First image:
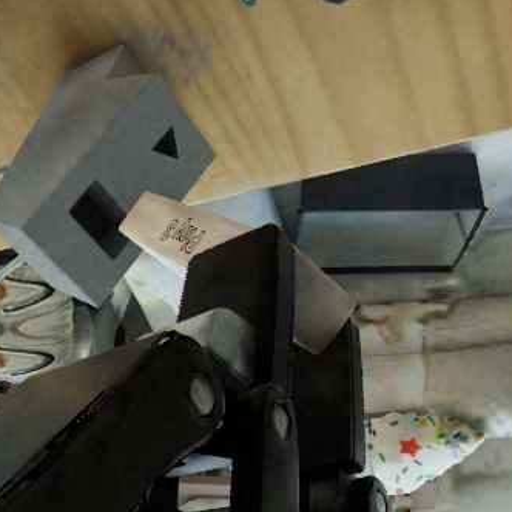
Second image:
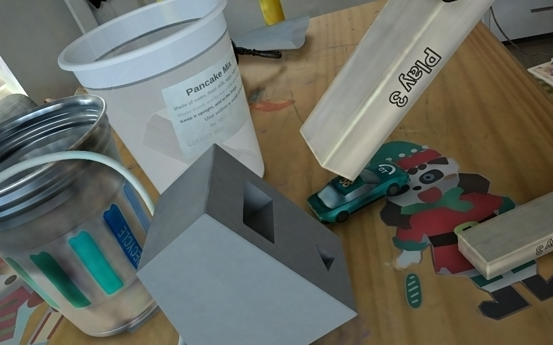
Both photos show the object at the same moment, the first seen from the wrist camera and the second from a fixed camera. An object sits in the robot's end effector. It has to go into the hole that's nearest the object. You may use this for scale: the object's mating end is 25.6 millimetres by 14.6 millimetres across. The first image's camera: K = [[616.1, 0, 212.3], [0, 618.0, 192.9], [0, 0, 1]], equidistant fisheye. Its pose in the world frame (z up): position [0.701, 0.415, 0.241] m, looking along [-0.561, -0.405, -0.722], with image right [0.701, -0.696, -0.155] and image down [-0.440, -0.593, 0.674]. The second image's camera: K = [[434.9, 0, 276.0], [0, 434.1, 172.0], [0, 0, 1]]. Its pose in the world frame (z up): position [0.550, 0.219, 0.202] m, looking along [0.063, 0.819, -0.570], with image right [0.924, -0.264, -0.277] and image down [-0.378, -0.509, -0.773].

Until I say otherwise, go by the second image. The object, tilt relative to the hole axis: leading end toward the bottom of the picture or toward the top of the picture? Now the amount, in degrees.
14° down

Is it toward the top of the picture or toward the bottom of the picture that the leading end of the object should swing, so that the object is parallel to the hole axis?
Up

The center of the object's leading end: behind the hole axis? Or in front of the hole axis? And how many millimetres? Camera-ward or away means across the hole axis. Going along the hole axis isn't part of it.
0.1 mm behind

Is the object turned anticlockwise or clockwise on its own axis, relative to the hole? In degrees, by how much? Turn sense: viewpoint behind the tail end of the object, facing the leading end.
8° anticlockwise

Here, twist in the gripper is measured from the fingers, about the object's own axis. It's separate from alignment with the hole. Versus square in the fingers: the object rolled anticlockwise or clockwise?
Anticlockwise

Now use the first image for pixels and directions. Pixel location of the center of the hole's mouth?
(104, 220)

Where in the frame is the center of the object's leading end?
(161, 233)

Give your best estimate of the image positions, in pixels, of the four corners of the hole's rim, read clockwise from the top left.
(95, 178), (139, 228), (113, 261), (67, 211)

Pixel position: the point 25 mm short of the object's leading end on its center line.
(196, 250)

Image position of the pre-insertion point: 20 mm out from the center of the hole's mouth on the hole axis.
(136, 227)

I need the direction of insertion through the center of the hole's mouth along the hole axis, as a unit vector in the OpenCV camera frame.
[-0.66, -0.08, 0.75]

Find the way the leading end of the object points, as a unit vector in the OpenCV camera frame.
[-0.46, -0.13, 0.88]

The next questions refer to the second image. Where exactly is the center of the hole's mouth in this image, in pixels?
(258, 209)

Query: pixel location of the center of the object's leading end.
(324, 155)

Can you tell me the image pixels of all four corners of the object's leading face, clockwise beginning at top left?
(298, 130), (328, 145), (354, 182), (320, 167)

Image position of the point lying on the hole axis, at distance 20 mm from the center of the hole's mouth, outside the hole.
(296, 178)

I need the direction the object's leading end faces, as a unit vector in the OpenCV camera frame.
[-0.53, 0.77, 0.36]

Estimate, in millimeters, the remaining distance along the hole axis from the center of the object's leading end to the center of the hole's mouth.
33.8 mm

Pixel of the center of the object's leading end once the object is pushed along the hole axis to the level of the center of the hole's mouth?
(258, 209)

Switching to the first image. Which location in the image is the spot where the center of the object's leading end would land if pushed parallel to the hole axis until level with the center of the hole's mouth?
(104, 220)
